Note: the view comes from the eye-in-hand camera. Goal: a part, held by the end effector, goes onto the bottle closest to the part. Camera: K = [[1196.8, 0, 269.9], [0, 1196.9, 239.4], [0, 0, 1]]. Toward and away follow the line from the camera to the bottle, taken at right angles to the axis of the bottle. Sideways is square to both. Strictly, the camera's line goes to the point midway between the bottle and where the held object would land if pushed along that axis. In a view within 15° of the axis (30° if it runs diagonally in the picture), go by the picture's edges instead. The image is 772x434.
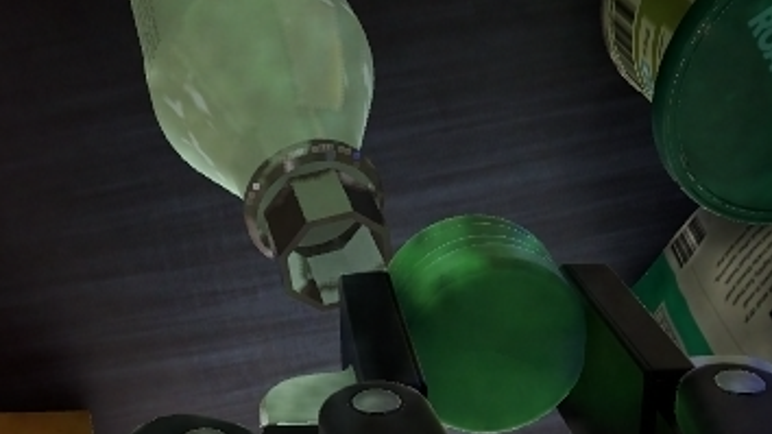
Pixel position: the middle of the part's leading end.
(465, 295)

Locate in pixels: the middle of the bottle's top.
(337, 262)

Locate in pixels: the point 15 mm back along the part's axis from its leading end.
(489, 341)

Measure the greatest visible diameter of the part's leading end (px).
179 px

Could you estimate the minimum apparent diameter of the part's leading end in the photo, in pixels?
159 px

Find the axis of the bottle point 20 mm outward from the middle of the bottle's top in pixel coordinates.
(367, 334)

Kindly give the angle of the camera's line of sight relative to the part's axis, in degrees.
26°

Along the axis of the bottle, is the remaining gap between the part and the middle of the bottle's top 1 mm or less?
No

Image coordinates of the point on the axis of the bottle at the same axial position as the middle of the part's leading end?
(385, 379)

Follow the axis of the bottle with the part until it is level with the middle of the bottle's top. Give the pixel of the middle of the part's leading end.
(405, 186)

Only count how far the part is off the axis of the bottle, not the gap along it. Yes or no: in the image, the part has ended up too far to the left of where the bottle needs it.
No

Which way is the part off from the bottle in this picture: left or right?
right

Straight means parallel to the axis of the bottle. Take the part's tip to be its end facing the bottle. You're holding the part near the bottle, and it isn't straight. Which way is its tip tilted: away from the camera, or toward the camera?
away

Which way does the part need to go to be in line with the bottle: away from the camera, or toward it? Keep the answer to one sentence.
It needs to go away from the camera.

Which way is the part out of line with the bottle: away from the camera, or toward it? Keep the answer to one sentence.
It is out of line toward the camera.

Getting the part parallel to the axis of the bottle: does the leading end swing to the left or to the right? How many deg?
Left, 1°
